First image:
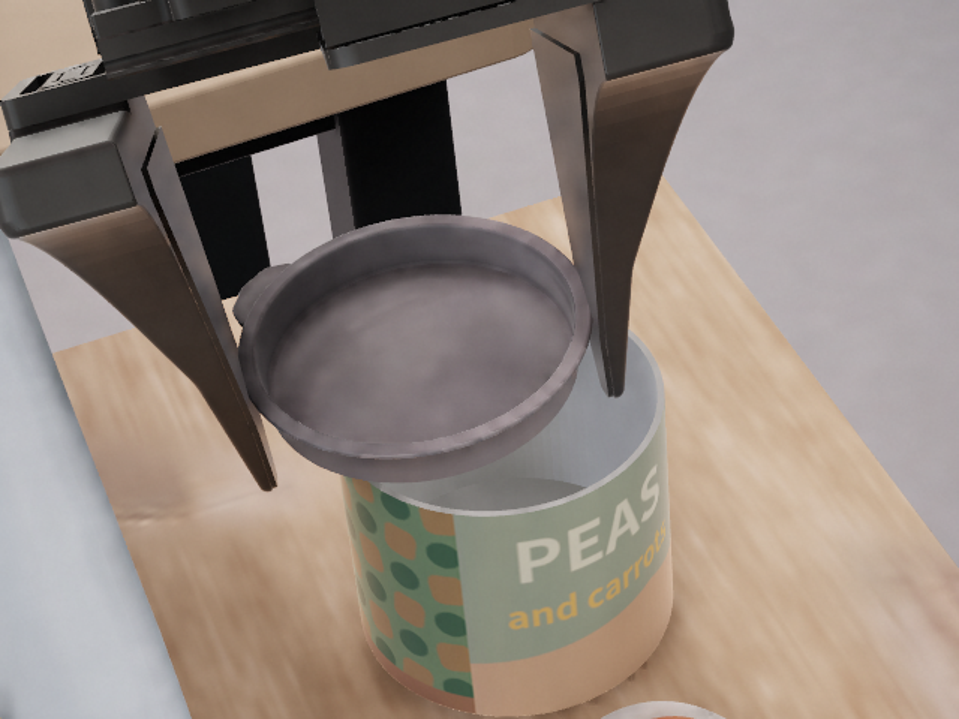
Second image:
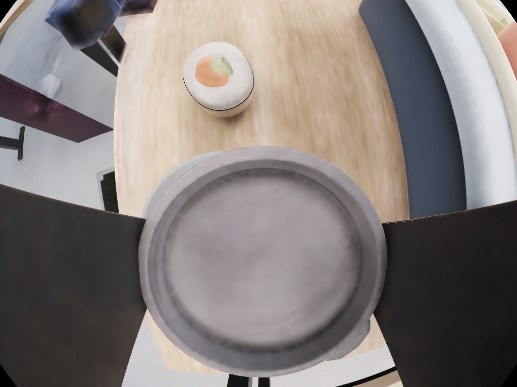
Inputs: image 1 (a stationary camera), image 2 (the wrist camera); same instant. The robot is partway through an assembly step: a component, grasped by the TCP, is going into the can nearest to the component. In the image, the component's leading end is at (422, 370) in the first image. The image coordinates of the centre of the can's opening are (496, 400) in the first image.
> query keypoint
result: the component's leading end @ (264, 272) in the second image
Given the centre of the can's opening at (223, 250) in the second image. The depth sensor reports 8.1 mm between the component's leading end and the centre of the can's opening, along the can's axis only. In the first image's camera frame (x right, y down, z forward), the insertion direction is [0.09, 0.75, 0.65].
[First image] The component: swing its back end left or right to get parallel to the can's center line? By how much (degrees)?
Right, 3°

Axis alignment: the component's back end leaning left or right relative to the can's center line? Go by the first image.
Left

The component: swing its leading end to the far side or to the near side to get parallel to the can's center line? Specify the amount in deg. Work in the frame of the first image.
Near side, 1°

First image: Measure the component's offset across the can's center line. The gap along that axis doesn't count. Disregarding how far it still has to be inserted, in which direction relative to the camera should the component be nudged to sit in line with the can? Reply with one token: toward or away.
toward

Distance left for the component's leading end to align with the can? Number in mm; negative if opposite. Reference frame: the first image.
-13

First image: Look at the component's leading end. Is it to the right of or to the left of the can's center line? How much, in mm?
Left, 13 mm
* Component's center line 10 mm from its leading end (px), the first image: (413, 331)
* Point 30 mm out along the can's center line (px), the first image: (483, 277)
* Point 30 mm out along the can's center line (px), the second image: (195, 294)
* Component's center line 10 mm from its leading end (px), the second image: (266, 287)
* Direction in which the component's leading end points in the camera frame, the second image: [-0.03, -0.01, 1.00]
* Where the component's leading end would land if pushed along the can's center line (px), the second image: (264, 262)
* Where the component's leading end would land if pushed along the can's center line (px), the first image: (426, 402)

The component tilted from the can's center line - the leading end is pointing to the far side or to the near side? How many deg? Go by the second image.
Far side, 2°
